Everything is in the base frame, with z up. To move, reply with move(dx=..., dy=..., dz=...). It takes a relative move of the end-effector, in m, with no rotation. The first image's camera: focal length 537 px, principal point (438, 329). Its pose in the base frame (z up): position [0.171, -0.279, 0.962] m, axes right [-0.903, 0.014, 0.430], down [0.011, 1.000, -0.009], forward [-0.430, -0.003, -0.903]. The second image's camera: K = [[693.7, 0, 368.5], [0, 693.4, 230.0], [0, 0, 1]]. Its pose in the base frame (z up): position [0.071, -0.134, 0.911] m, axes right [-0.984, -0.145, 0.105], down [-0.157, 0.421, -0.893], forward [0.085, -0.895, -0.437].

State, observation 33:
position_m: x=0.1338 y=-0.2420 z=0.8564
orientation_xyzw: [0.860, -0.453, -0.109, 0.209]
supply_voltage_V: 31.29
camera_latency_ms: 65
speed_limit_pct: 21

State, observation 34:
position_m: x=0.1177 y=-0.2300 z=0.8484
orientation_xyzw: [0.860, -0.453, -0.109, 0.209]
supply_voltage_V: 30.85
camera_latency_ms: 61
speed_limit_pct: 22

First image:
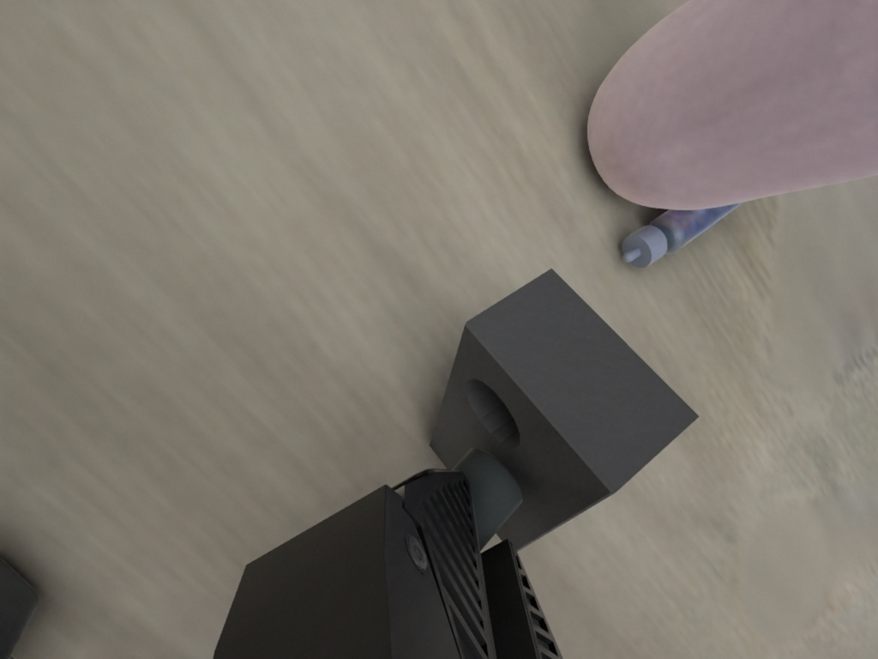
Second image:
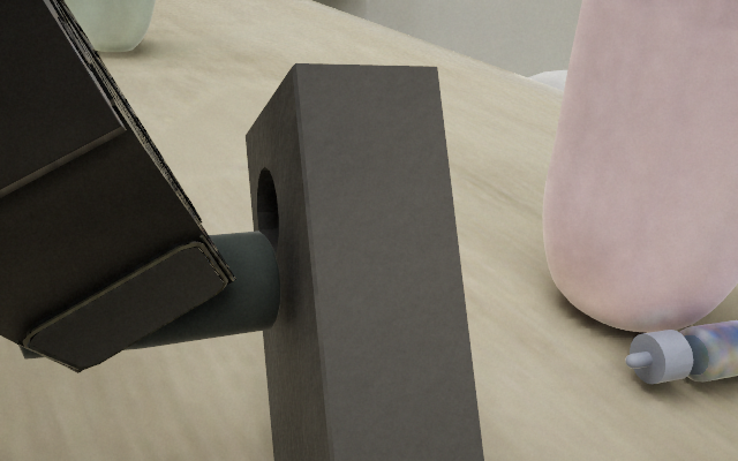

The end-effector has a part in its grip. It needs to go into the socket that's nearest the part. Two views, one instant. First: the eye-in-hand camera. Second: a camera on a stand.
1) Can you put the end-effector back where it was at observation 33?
move(dx=0.0161, dy=-0.0120, dz=0.0080)
